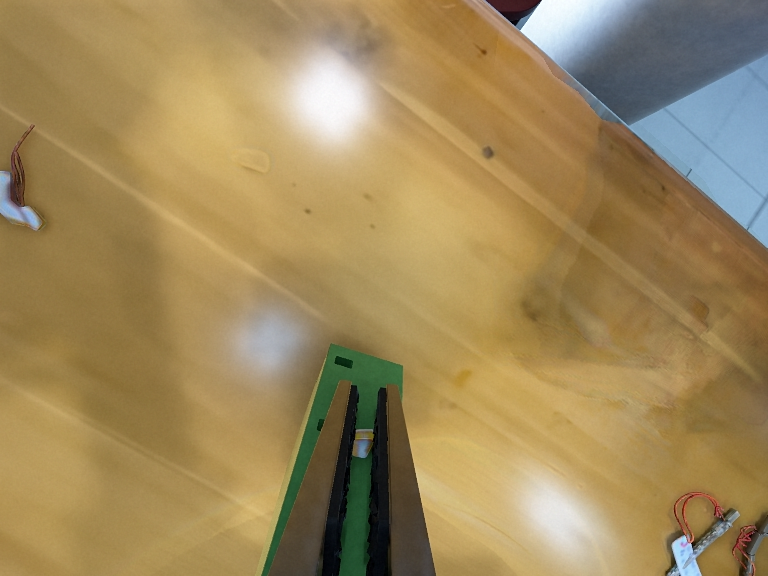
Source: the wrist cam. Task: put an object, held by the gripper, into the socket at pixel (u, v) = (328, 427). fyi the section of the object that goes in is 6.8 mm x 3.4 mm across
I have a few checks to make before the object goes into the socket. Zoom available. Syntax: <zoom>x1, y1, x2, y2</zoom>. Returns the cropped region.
<zoom>290, 380, 430, 520</zoom>
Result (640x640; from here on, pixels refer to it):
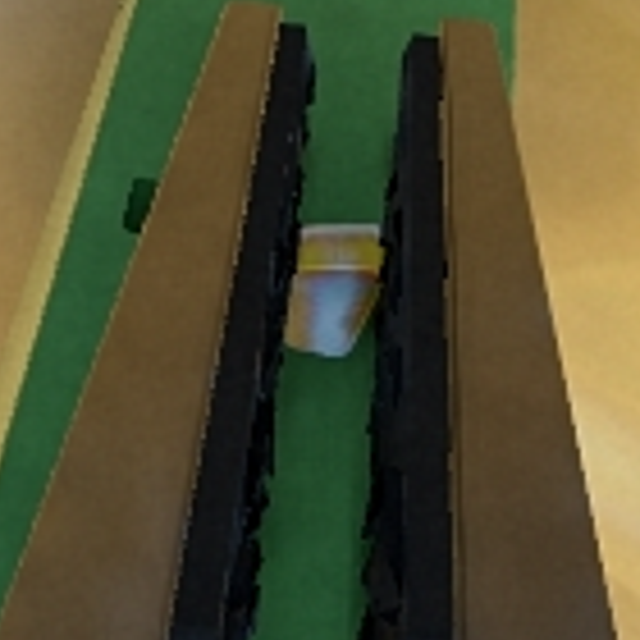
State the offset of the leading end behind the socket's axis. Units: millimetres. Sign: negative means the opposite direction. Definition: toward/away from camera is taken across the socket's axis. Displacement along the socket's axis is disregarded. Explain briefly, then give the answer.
Leading end at [316, 340], socket at [176, 215]
Gap along the axis ≈ 2.3 mm
Pushed straight in, it lands at [308, 355]
Its miss has a component of 56.3 px toward the viewer
Scale that way ≈ 11.39 px/mm
Offset = 56.3 / 11.39 = 4.9 mm
Final answer: -4.9
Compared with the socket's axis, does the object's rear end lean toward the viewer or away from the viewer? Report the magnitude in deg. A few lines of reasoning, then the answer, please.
If it were straight, the object would be seen about 33° from end-on
It's seen about 26° from end-on
Its rear end leans 33 - 26 = 7° toward the viewer, so its leading end points away from the viewer
Final answer: Toward, 7 deg
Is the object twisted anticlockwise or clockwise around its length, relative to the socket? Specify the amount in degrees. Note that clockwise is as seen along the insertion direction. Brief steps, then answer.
Across its leading end, its midline runs from [283, 335] to [349, 344]
Matched to the socket, that would run from [284, 334] to [349, 346]
So it's rolled about 3° anticlockwise
Final answer: Anticlockwise, 3 deg
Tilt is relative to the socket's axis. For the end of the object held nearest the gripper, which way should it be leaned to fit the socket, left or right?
right
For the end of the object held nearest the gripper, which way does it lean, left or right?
left
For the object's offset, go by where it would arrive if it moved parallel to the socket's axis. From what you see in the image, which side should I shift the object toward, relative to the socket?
The left
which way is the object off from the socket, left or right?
right
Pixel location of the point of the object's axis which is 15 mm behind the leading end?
[346, 243]
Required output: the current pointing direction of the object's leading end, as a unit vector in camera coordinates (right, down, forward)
[-0.19, 0.77, 0.61]
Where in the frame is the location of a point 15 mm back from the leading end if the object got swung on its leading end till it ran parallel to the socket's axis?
[377, 235]
